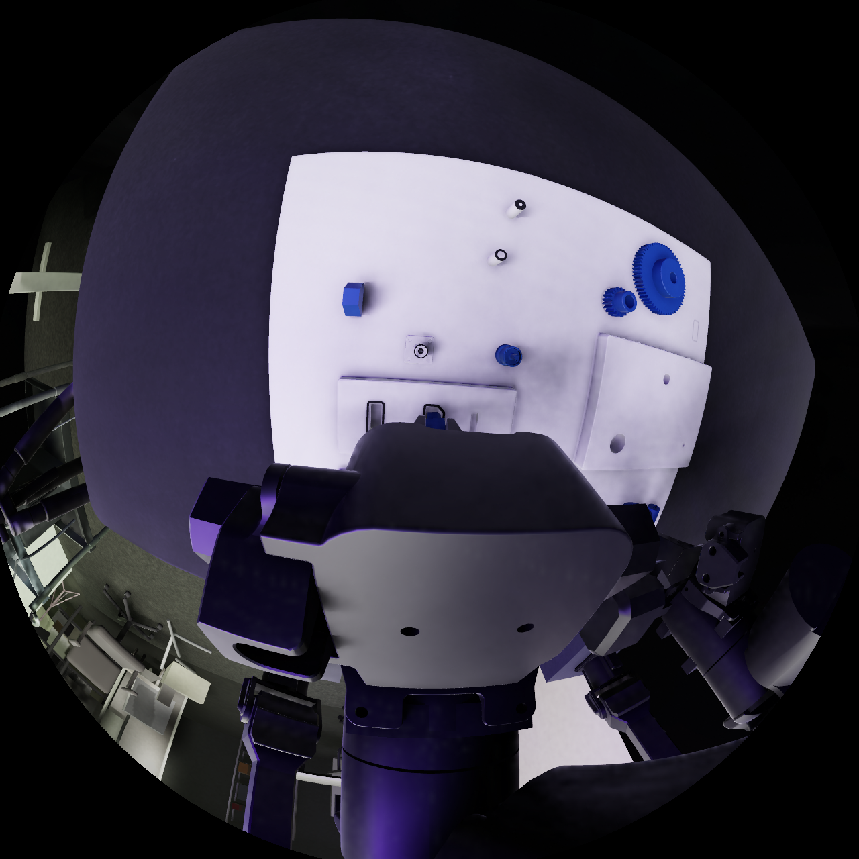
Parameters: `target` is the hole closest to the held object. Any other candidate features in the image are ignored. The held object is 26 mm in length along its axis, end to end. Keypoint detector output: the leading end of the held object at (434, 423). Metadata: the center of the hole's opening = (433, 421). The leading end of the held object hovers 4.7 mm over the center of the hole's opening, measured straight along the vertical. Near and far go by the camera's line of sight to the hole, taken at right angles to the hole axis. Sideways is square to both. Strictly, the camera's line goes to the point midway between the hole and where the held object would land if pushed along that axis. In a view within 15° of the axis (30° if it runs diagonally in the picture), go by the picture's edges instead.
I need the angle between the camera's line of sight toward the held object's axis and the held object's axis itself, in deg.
35°
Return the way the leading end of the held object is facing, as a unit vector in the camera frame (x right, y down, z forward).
[0.00, -0.59, 0.81]
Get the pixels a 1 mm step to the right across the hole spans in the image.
1.6
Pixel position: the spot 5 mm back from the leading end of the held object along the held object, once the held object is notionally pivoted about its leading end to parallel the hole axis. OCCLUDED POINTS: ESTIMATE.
(435, 425)
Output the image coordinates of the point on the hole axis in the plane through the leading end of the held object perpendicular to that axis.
(434, 423)
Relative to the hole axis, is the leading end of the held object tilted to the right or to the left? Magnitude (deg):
Hard to tell from this view: somewhere between 2° left and 26° right. A closer look or another angle would help.
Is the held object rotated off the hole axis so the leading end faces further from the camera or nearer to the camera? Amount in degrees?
Hard to tell from this view: somewhere between 28° nearer and 1° further. I'd look again from closer, or from another side.
